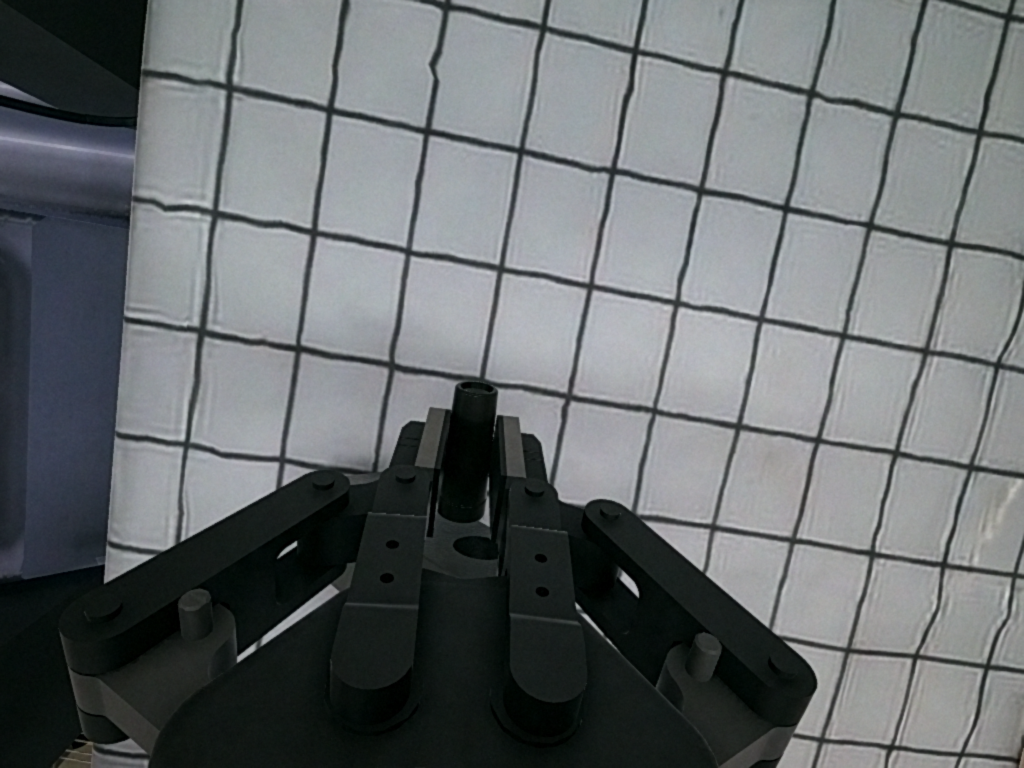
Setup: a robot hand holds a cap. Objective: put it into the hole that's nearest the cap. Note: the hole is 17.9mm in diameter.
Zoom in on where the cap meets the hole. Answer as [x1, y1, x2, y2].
[270, 320, 580, 630]
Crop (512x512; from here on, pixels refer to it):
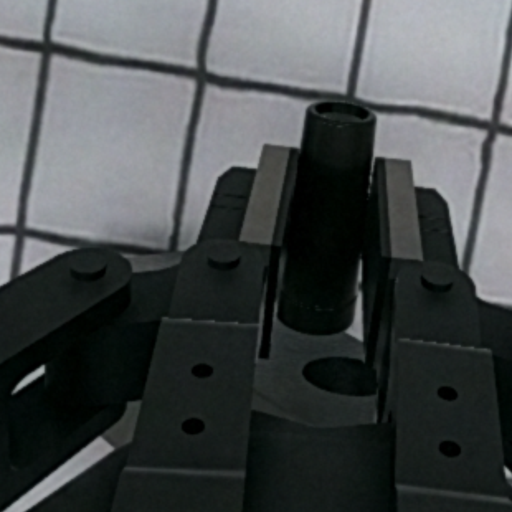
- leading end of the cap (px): (314, 315)
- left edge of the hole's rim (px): (302, 369)
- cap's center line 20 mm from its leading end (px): (326, 225)
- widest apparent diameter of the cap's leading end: 80 px
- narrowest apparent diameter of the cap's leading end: 41 px
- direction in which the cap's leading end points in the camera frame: [-0.14, 0.94, 0.30]
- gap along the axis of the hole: 7.4 mm
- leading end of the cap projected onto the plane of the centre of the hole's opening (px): (310, 350)
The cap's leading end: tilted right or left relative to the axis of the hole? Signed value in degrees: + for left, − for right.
0
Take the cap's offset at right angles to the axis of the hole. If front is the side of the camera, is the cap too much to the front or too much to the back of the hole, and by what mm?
Too much to the back, 10.2 mm.
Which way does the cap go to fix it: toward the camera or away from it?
Toward the camera, 10.2 mm.
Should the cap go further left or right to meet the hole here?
right
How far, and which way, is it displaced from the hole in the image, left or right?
8.1 mm left
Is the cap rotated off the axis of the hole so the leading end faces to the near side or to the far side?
far side
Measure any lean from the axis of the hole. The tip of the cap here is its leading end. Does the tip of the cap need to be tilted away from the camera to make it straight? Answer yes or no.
no
